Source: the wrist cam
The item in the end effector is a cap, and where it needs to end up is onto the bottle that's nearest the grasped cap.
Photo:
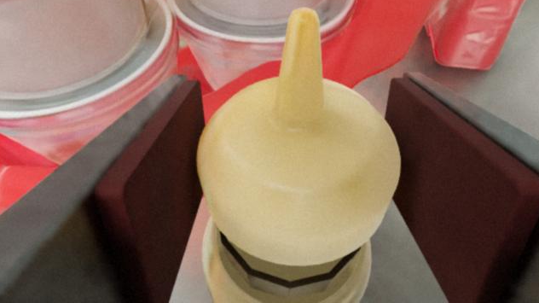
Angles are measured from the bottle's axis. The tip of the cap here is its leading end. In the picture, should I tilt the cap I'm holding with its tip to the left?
Yes
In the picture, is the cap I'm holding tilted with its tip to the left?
No
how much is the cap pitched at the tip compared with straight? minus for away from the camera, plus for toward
+7°
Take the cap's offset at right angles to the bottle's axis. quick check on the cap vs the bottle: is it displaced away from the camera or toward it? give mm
away from the camera, 4.5 mm
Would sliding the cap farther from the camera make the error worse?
Yes
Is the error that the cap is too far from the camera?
Yes
